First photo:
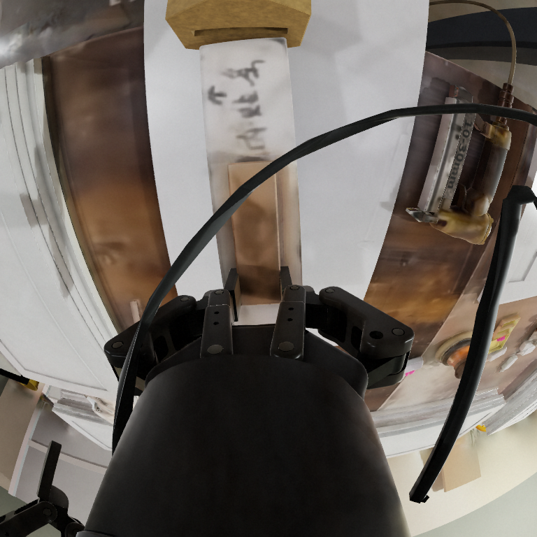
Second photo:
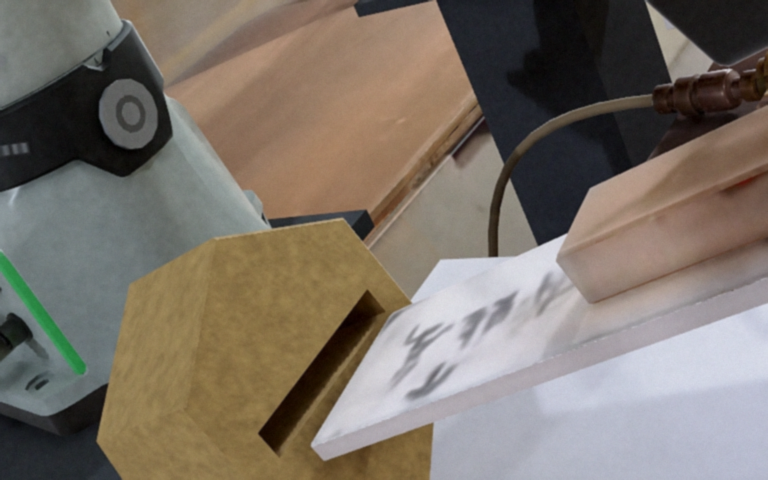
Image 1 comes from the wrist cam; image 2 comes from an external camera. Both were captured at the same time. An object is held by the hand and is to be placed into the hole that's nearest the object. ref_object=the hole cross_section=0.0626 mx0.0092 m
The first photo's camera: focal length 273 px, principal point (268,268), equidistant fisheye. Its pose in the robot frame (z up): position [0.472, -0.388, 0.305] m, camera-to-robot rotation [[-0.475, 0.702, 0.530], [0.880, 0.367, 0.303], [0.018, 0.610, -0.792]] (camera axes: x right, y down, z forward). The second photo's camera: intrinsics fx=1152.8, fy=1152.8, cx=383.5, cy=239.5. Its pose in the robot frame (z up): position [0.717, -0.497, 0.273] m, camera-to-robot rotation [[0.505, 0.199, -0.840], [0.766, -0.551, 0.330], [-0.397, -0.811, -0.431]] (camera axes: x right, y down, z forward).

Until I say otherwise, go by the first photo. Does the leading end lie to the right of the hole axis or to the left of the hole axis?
right
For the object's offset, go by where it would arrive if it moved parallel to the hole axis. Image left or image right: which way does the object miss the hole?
Image right
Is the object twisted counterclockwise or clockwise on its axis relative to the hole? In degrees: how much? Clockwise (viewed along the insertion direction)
counterclockwise, 1°
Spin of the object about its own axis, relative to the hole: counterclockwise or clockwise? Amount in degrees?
counterclockwise, 1°
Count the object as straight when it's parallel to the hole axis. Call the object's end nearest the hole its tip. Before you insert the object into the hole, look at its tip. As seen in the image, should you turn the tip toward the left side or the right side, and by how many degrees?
The right side, 5 degrees
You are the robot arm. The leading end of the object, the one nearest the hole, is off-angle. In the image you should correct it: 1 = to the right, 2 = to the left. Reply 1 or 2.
1
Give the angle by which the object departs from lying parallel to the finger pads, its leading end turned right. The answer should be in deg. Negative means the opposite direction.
0
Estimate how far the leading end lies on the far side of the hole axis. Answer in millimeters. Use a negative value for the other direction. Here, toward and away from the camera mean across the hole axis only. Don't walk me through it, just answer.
8.4
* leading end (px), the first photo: (242,41)
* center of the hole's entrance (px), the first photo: (239,30)
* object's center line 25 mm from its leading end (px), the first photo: (244,72)
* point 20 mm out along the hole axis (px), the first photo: (238,55)
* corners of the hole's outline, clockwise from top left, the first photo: (191,30), (288,28), (287,34), (194,36)
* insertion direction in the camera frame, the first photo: [0.02, -0.93, -0.36]
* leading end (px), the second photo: (357,383)
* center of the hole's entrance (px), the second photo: (326,368)
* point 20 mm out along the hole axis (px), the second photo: (371,351)
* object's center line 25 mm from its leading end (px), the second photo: (420,358)
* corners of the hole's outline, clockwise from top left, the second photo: (367,289), (385,311), (279,458), (257,433)
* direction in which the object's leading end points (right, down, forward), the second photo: [-0.69, 0.35, 0.64]
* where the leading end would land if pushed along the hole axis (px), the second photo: (347,386)
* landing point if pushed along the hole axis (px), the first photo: (242,35)
